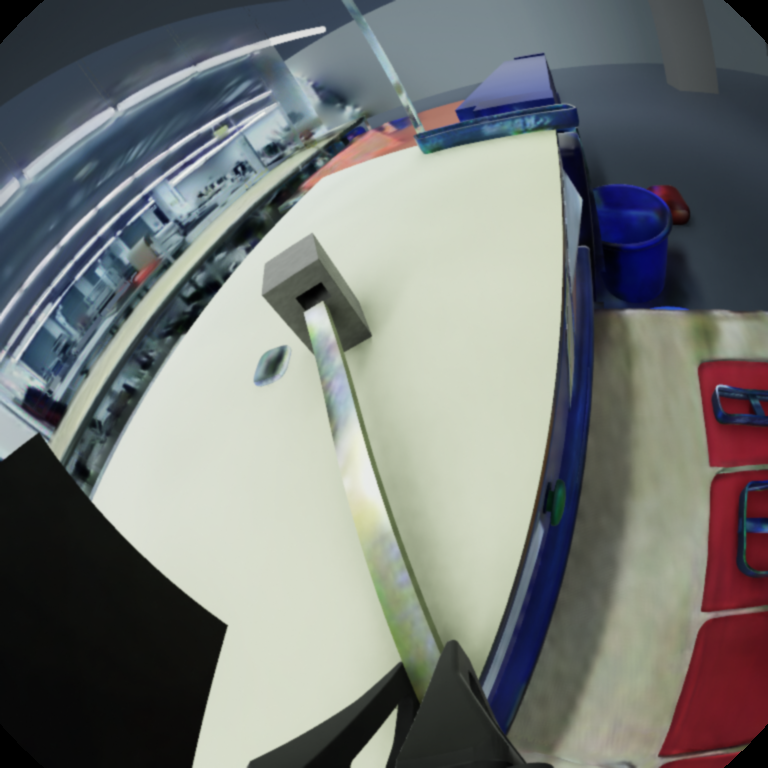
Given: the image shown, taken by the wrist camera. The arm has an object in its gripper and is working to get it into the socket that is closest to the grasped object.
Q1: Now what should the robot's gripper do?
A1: Swing the object's rear end 4° left and 7° to the near side, pivoting on its leading end. Move the object 6.2 mm to the near side. Then slide it straight in.
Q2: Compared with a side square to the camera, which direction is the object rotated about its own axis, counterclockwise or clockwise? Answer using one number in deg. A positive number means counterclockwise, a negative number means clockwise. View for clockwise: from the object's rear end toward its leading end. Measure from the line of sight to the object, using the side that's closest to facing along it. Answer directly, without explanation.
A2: 17
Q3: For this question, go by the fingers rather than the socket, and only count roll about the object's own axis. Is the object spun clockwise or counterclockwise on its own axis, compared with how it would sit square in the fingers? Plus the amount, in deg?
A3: Clockwise, 2°
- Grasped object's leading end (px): (316, 310)
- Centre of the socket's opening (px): (313, 297)
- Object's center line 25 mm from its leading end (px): (323, 334)
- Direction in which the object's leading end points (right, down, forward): [-0.31, -0.73, 0.60]
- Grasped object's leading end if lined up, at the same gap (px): (314, 302)
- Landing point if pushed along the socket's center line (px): (315, 304)
